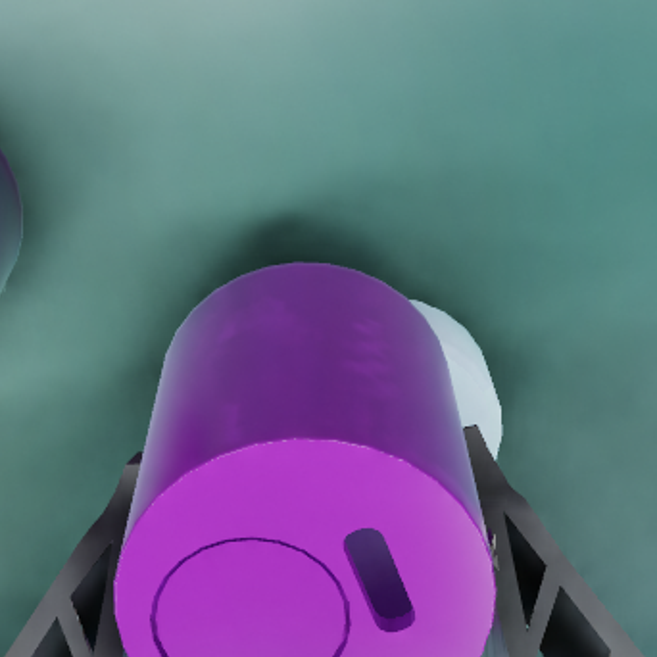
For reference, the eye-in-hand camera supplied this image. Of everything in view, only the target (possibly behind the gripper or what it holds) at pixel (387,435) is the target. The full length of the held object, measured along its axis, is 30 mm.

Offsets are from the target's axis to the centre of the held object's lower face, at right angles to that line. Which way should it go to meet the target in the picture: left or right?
Right

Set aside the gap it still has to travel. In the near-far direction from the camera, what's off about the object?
It's too near the camera.
